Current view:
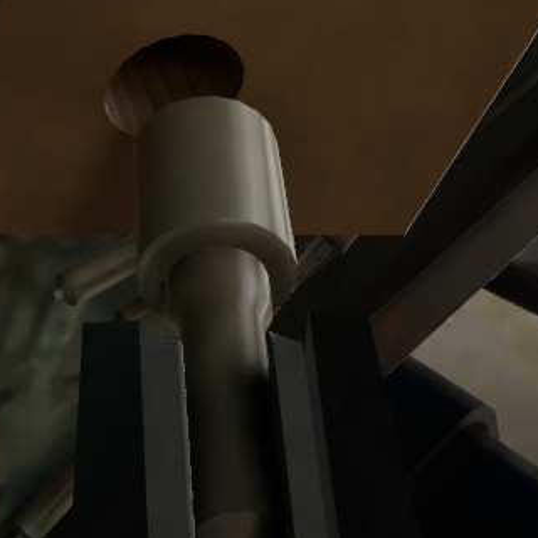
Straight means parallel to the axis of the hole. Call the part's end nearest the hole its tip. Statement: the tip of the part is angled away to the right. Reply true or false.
true
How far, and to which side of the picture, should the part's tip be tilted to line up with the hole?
11° to the left
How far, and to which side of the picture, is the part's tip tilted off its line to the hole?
11° to the right
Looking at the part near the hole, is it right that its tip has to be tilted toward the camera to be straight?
Yes
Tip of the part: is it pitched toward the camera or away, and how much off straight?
Away, 11°
